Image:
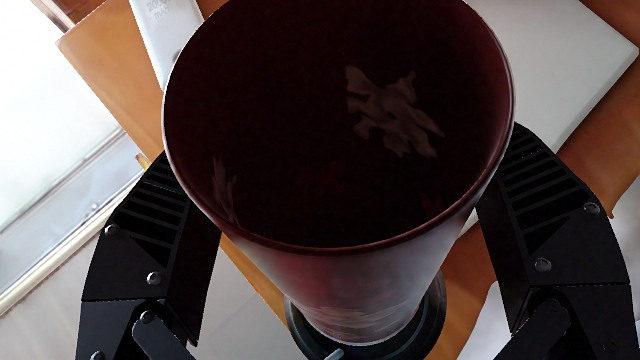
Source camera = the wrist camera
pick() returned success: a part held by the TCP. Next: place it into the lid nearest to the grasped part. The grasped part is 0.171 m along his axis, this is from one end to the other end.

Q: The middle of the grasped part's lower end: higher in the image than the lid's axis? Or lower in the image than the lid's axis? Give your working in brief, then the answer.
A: Leading end at (358, 283), lid at (361, 294)
Gap along the axis ≈ 12.1 mm
Pushed straight in, it lands at (360, 286)
Its miss has a component of 7.7 px toward the top of the picture
Scale that way ≈ 1.85 px/mm
Offset = 7.7 / 1.85 = 4.2 mm
So: Higher
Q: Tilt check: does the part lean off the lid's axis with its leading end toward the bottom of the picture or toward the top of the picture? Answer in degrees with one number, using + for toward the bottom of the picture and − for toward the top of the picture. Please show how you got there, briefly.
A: Leading end at (358, 283)
50 mm back along its center line: (354, 252)
If it were straight, that would be at (347, 265)
The difference has a component of 13.6 px toward the top of the picture
At about 2.25 px/mm, that's 13.6 / 2.25 = 6.0 mm
Its tail end leans asin(6.0 / 50) = 7° that way, so its leading end points toward the bottom of the picture
So: 7
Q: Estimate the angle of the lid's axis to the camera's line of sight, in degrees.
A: 9 degrees
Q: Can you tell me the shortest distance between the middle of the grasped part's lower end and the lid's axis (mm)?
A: 4.2 mm
